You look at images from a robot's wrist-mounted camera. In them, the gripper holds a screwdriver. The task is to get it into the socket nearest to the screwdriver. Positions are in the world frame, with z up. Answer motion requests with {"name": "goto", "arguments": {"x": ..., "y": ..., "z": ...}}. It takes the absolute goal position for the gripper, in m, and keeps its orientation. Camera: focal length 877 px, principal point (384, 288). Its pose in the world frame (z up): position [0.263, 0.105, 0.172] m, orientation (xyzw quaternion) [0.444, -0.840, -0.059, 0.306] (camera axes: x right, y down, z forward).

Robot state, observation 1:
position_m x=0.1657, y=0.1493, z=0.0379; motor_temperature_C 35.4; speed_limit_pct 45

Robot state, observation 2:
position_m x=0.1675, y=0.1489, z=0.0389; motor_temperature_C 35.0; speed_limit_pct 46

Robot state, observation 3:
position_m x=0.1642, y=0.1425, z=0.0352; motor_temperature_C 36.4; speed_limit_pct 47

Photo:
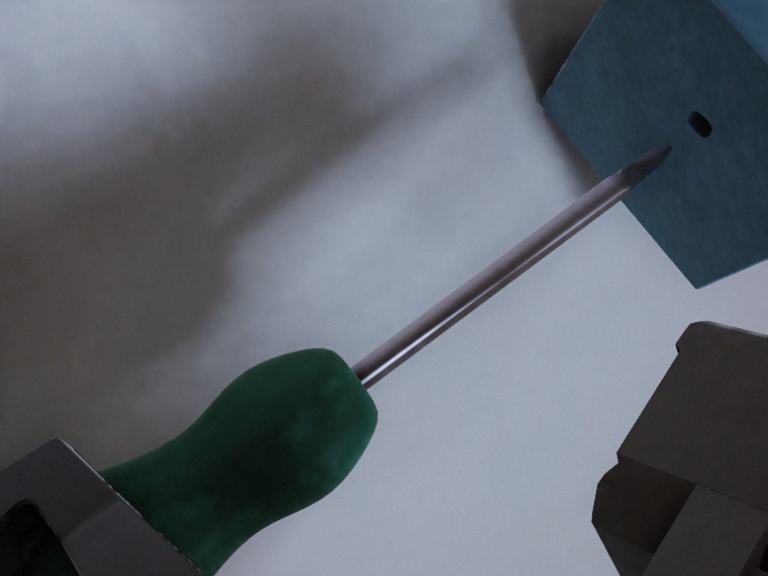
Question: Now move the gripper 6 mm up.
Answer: {"name": "goto", "arguments": {"x": 0.1642, "y": 0.1425, "z": 0.0412}}
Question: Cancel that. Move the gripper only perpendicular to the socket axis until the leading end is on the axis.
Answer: {"name": "goto", "arguments": {"x": 0.1667, "y": 0.1425, "z": 0.0384}}
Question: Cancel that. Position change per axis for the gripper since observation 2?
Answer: x=-0.0033, y=-0.0064, z=-0.0037
